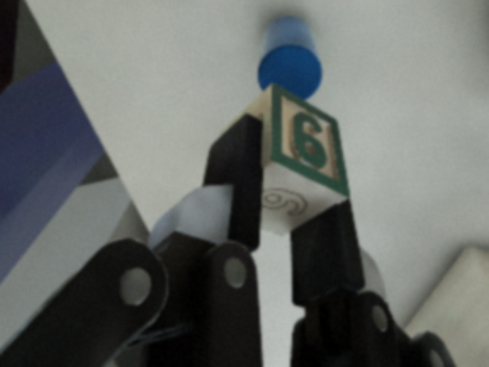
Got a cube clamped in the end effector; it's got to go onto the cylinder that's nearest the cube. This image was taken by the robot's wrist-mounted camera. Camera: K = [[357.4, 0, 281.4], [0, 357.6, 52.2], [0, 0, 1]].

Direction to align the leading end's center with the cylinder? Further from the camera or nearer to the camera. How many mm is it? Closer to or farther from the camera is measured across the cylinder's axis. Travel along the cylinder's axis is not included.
Nearer, 5.3 mm
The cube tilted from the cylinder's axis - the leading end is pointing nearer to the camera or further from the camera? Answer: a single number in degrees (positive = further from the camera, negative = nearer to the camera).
-19.9
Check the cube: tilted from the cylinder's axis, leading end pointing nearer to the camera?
Yes
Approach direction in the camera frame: [0.00, -0.30, 0.95]
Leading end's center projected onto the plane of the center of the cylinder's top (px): (279, 87)
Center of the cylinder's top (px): (289, 76)
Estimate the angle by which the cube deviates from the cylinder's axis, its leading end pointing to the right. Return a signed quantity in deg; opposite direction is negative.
-0.6
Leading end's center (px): (278, 124)
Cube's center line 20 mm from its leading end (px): (278, 173)
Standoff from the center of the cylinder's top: 34.0 mm
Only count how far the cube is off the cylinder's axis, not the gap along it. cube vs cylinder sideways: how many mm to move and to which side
4.6 mm, right
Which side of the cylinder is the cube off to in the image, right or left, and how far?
Left, 4.6 mm
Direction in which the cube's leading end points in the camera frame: [-0.01, -0.61, 0.79]
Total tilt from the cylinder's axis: 19.9 deg
